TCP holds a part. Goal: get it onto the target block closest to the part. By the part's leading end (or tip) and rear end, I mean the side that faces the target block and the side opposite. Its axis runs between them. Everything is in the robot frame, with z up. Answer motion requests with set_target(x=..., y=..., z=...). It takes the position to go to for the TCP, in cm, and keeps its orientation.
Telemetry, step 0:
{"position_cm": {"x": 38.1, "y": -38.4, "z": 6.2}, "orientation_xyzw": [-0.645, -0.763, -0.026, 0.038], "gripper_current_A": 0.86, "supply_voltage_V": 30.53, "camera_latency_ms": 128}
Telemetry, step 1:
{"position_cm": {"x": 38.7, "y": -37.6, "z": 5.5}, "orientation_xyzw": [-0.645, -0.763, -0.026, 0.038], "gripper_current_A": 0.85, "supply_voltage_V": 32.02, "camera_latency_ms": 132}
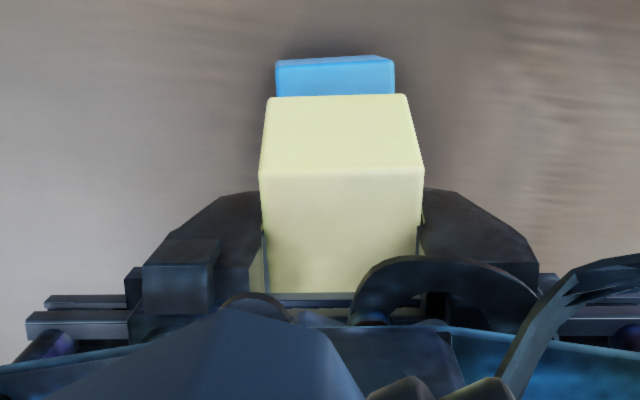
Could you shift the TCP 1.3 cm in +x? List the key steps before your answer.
Now at {"x": 38.7, "y": -37.6, "z": 5.5}
Move by {"x": 1.3, "y": 0.0, "z": 0.0}
x: 38.7 + 1.3 = 40.0
y: -37.6 + 0.0 = -37.6
z: 5.5 + 0.0 = 5.5
So: set_target(x=40.0, y=-37.6, z=5.5)
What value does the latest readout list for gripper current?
0.85 A
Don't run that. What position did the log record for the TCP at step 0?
{"x": 38.1, "y": -38.4, "z": 6.2}
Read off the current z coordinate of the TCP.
5.5
